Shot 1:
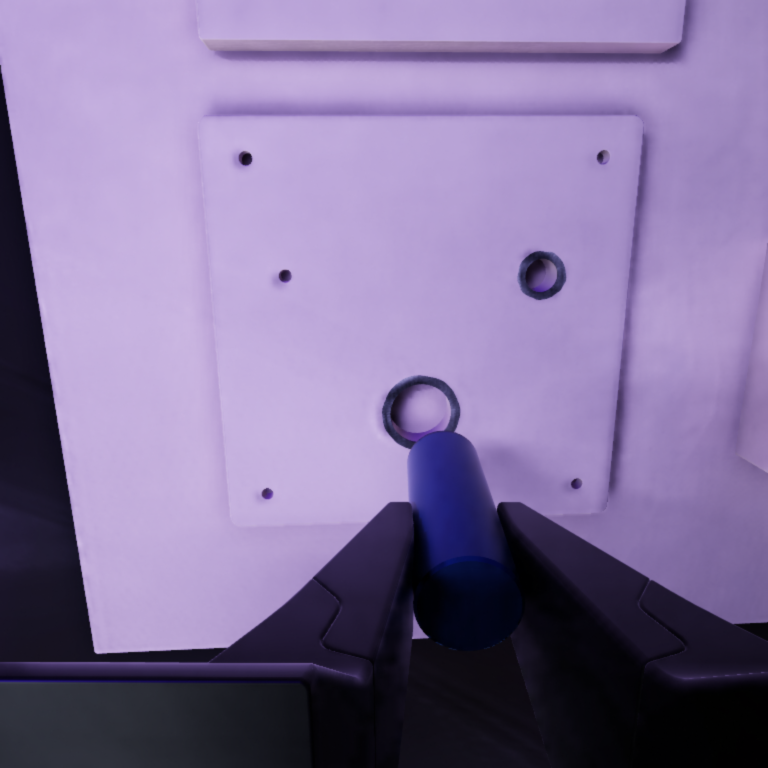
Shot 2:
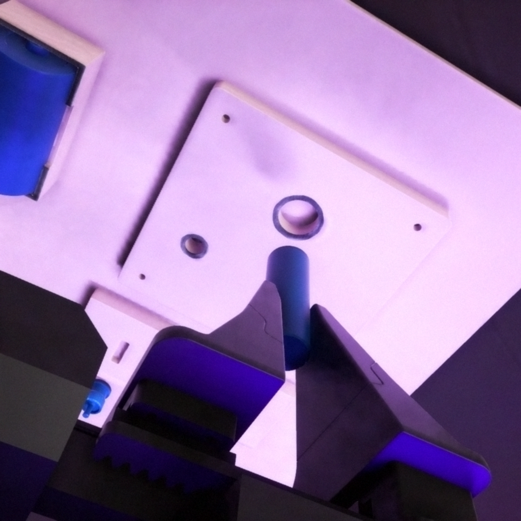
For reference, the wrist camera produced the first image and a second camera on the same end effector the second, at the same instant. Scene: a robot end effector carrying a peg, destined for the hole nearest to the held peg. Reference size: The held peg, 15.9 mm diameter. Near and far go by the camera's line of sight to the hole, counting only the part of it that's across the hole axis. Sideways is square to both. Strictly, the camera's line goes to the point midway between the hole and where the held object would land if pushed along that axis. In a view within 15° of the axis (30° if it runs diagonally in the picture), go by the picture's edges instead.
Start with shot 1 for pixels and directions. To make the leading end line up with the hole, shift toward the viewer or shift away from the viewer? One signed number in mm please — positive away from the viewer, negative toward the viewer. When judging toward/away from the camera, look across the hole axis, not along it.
-0.4
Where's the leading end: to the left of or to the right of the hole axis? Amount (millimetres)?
right, 0.6 mm
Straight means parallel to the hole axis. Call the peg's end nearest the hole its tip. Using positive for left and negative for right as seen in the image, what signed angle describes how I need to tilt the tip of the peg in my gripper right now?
5°
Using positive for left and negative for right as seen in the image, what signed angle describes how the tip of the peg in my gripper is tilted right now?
-5°
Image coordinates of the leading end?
(442, 463)
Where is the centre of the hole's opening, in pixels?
(420, 413)
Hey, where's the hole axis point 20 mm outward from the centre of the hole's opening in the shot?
(430, 438)
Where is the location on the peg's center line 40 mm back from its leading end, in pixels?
(462, 568)
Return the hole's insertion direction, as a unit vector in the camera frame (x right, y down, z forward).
[-0.06, -0.26, 0.96]
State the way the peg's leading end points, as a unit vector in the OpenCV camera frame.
[0.02, -0.28, 0.96]
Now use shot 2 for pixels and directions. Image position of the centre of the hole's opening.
(298, 218)
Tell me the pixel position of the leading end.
(288, 262)
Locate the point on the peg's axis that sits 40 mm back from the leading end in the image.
(285, 333)
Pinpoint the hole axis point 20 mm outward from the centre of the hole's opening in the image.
(293, 242)
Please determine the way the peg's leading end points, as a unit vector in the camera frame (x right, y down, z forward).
[0.06, -0.56, 0.83]
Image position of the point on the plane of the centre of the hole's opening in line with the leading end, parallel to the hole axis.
(297, 217)
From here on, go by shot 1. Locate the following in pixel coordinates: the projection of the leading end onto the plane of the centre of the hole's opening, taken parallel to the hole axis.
(423, 414)
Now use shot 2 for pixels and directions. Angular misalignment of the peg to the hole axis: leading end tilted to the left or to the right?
left
